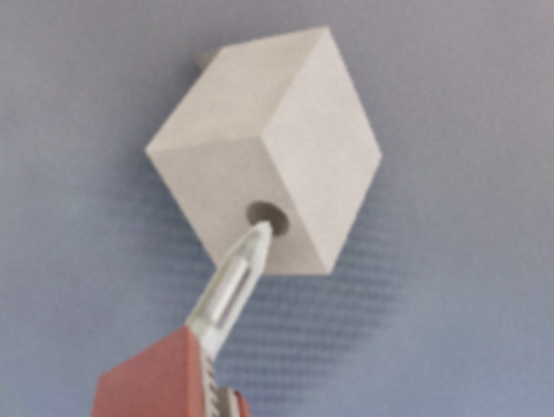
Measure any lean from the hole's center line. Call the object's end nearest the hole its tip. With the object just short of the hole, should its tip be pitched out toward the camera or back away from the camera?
Out toward the camera
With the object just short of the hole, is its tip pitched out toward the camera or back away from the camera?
Back away from the camera
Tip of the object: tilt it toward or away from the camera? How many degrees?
Toward, 6.4°
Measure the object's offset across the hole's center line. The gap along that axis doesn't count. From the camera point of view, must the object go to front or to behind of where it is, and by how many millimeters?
To behind, 5.6 mm
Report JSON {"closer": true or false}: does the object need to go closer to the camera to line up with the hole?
{"closer": false}
